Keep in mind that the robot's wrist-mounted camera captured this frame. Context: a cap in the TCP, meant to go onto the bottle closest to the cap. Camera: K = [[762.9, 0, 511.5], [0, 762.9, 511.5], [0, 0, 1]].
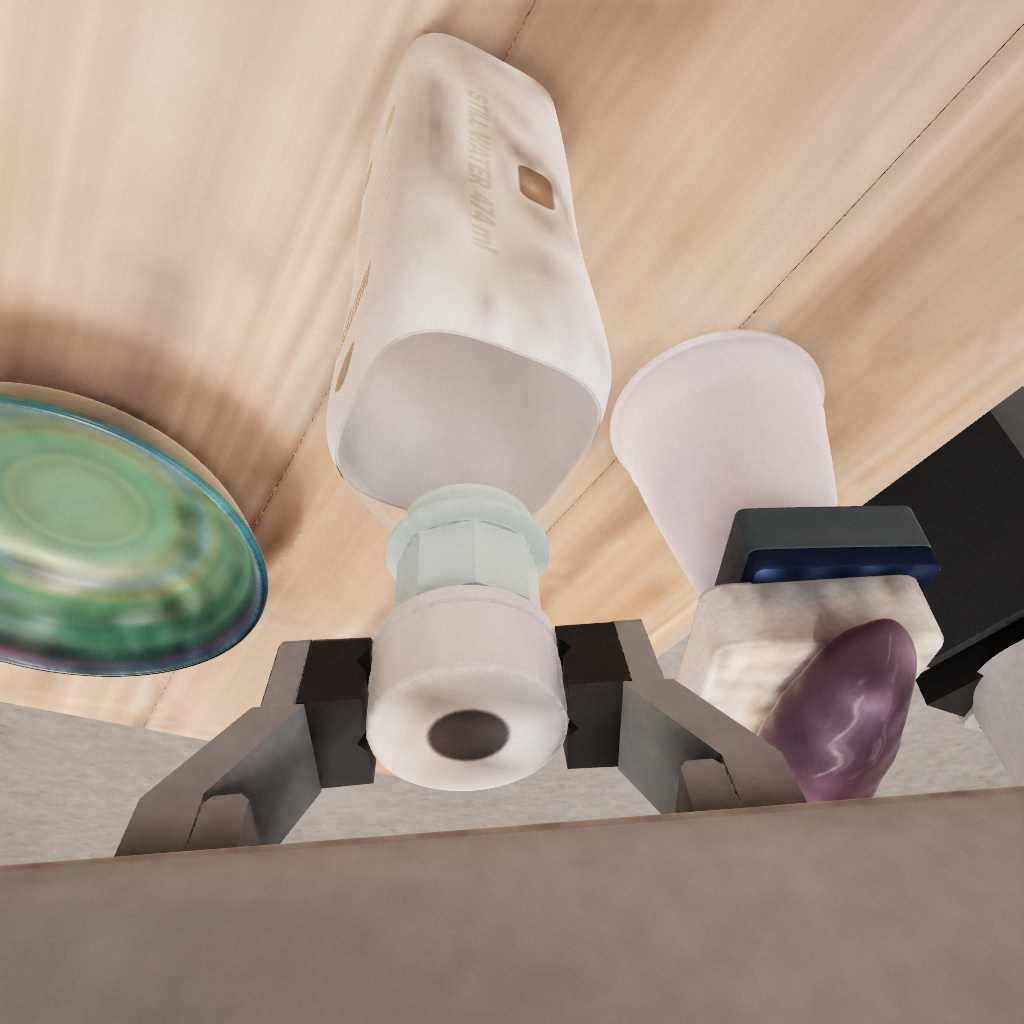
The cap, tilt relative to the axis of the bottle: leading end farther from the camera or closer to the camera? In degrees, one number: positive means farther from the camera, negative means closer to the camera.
10
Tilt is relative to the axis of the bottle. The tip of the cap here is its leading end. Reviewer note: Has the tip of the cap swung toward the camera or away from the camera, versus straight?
The tip has swung 10° away from the camera.
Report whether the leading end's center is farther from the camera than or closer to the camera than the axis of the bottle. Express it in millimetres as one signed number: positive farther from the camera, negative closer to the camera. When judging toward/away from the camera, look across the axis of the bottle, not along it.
-0.4
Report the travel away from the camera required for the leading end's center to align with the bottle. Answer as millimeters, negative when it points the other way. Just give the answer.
0.4
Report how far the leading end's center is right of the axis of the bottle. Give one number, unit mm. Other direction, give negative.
-0.7
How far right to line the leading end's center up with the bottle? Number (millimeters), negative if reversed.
0.7
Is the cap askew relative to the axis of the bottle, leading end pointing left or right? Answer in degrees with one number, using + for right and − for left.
-1
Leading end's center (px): x=465, y=650
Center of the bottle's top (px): x=468, y=626
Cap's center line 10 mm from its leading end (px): x=467, y=697
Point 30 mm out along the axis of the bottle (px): x=471, y=795
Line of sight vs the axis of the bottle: 57°
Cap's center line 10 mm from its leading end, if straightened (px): x=465, y=703
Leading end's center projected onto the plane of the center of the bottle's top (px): x=465, y=625
